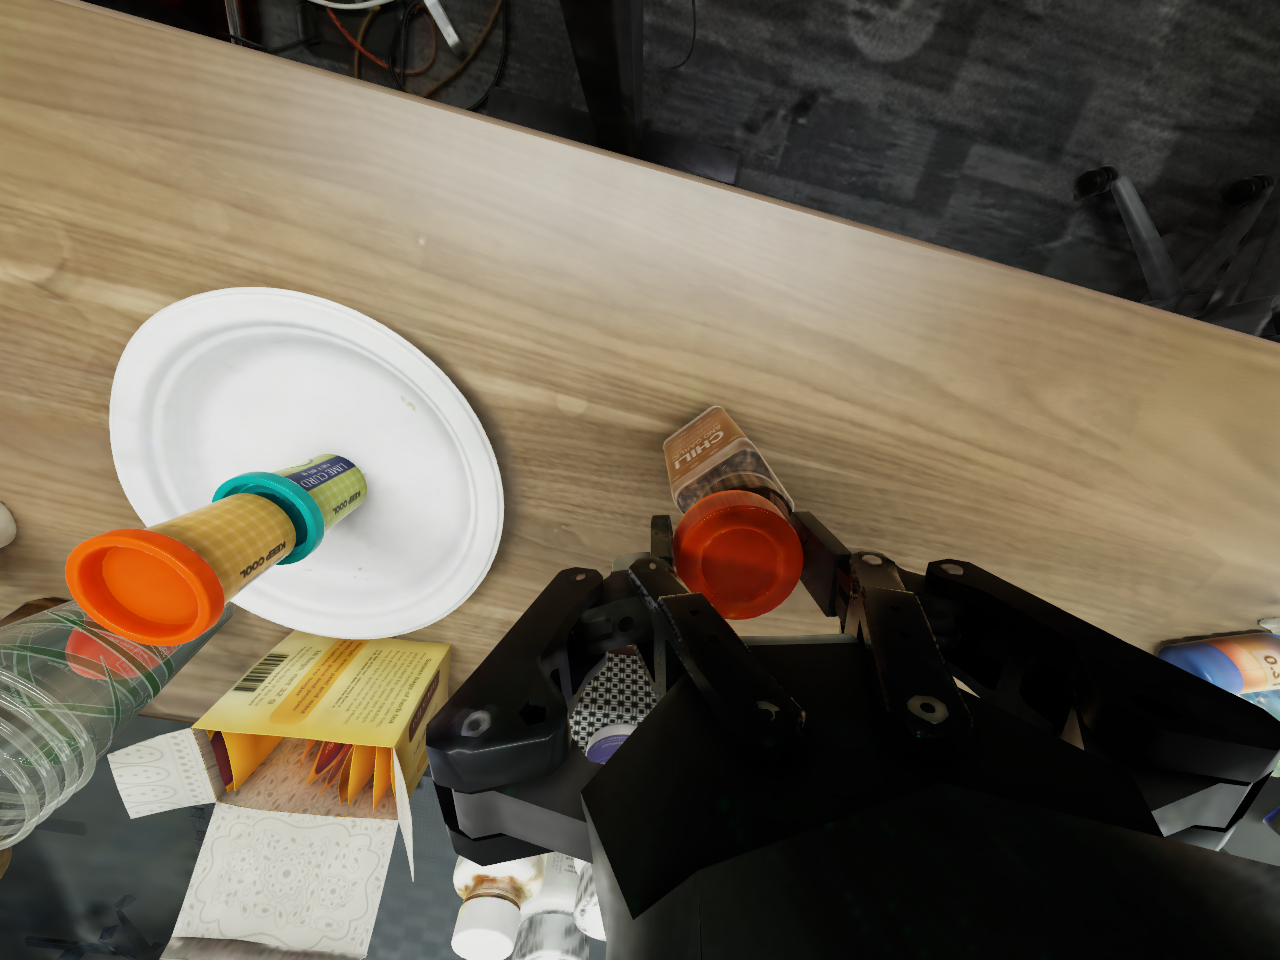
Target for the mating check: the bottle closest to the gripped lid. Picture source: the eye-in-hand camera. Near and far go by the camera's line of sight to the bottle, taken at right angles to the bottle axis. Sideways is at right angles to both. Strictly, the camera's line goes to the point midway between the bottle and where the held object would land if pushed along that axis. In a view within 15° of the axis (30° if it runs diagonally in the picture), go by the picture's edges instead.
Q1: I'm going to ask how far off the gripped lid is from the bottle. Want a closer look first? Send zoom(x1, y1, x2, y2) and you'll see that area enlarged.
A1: zoom(620, 450, 840, 670)
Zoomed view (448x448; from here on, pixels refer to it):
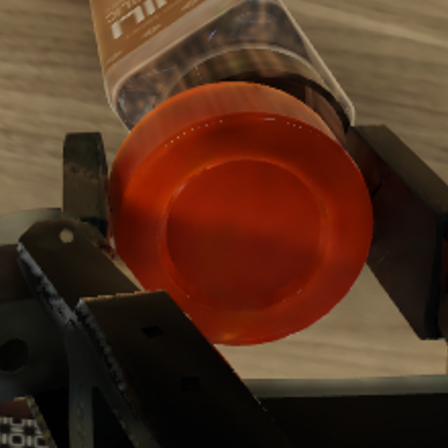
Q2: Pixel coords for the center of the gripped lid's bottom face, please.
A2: (226, 195)
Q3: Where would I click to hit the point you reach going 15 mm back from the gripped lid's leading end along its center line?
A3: (242, 232)
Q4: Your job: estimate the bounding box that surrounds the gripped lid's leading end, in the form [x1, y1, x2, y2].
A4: [107, 81, 346, 301]
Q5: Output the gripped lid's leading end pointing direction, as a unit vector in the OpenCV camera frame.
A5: [0.02, -0.27, 0.96]
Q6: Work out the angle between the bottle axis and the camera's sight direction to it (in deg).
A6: 31°
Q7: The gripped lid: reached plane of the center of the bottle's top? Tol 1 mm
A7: no
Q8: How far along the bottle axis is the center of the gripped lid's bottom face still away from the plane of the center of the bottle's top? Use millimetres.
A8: 8.3 mm
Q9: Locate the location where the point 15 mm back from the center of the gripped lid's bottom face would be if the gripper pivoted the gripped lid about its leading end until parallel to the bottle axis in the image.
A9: (244, 240)
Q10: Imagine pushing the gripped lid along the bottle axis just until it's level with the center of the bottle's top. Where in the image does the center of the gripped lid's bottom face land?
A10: (217, 173)
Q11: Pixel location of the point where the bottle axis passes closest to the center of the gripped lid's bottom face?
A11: (268, 179)
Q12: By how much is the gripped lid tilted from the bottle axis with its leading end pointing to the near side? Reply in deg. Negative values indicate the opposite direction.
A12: -6
